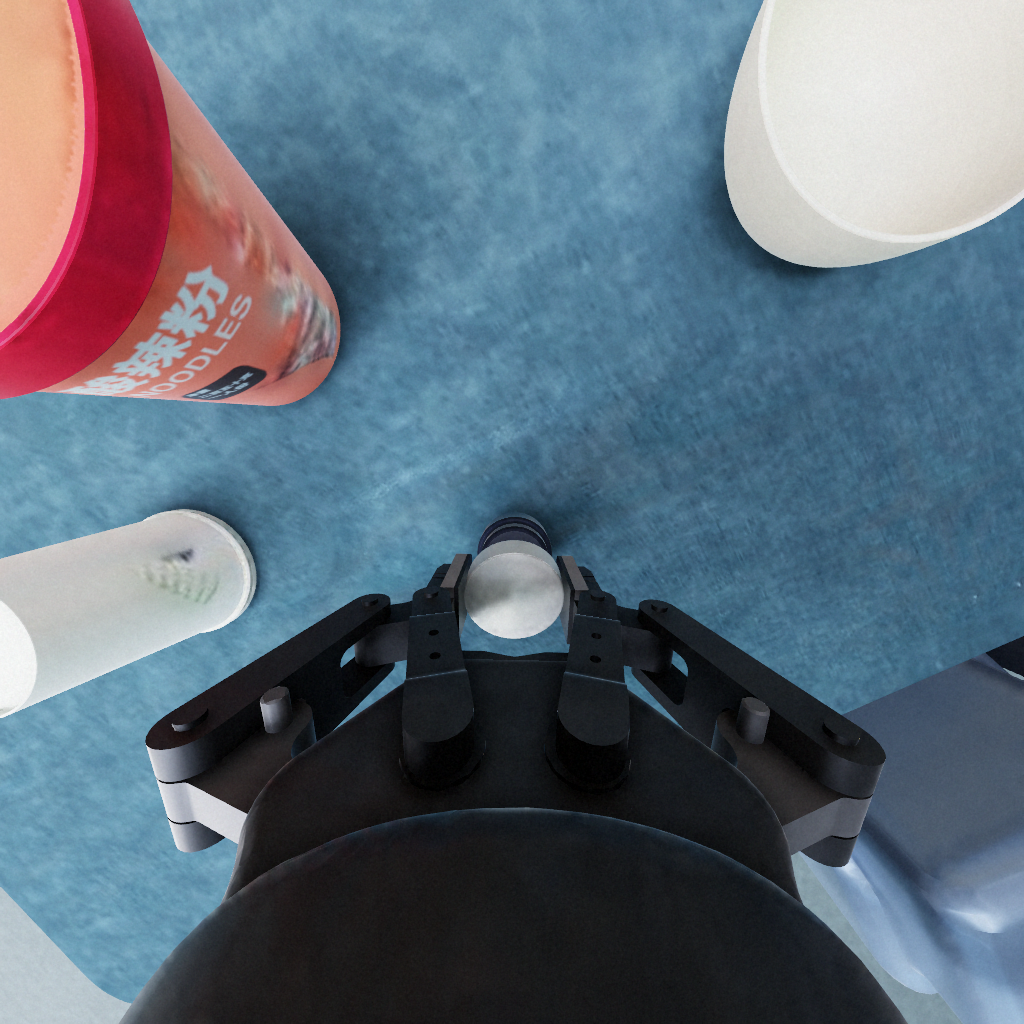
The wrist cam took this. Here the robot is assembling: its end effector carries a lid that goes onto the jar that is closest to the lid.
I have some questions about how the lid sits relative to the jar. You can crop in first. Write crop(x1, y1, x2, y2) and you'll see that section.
crop(450, 490, 600, 640)
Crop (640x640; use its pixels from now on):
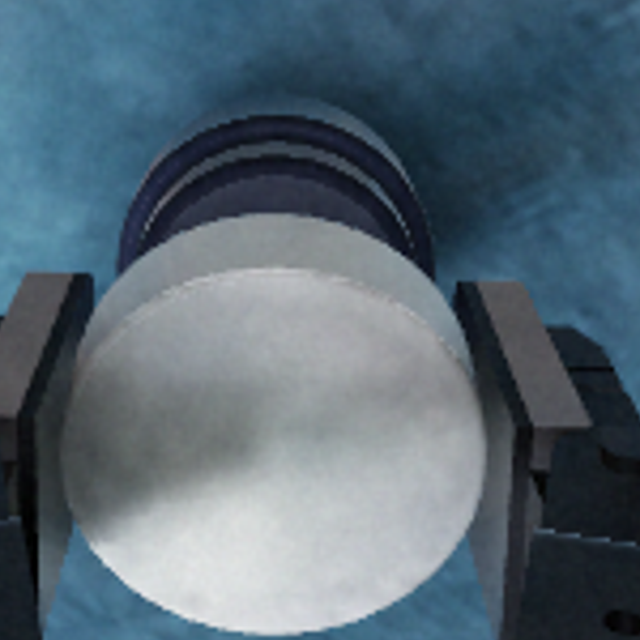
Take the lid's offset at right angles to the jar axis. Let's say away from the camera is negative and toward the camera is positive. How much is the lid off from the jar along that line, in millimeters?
-2 mm
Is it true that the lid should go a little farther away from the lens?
No
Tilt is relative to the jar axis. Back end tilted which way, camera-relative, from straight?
Away from the camera.
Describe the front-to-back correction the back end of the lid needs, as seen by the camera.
Leaning toward the camera
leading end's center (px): [273, 391]
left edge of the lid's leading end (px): [74, 390]
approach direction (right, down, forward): [0.01, -0.16, 0.99]
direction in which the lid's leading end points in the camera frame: [0.01, -0.35, 0.94]
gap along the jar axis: 23 mm
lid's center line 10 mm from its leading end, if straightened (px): [273, 429]
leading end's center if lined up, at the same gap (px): [275, 372]
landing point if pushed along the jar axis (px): [273, 319]
